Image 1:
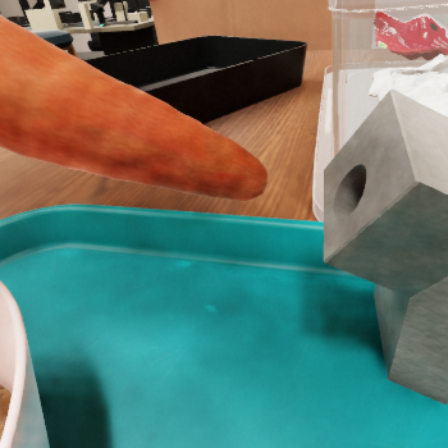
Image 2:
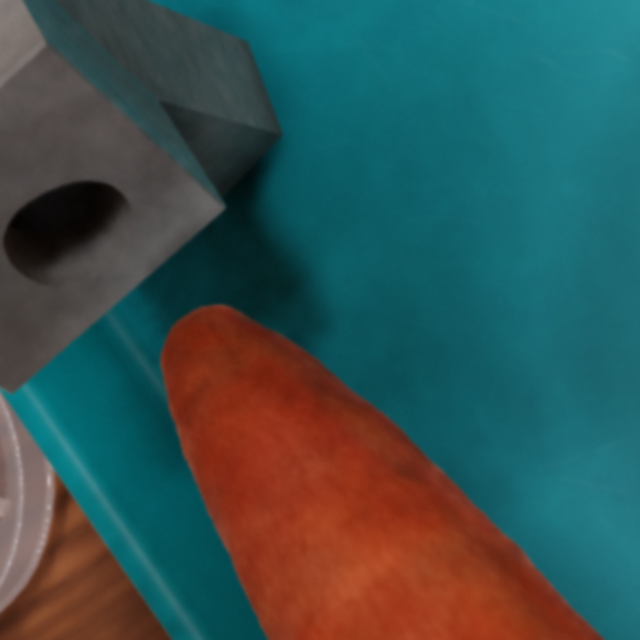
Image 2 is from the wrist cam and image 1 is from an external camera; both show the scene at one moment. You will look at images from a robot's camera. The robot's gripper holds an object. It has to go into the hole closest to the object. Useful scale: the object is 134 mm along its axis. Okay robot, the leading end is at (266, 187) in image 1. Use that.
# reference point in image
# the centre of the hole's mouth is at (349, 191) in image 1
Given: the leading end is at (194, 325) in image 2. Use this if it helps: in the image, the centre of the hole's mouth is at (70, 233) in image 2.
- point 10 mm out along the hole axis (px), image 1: (311, 174)
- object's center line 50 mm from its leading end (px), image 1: (28, 85)
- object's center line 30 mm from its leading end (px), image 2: (323, 526)
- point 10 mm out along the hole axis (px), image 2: (99, 290)
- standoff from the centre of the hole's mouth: 18.9 mm
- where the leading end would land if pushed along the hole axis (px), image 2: (134, 217)
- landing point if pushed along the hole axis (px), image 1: (340, 219)
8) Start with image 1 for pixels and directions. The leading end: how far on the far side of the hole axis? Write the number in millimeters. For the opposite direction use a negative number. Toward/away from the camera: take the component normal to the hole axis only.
-2.0
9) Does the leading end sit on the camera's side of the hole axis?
yes
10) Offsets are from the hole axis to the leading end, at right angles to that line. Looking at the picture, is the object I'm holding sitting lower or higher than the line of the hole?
lower
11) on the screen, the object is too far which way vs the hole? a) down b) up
a
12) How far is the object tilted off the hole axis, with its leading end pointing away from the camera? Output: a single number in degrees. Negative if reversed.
4.3
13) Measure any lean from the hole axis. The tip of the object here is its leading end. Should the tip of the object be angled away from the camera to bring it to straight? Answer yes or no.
no
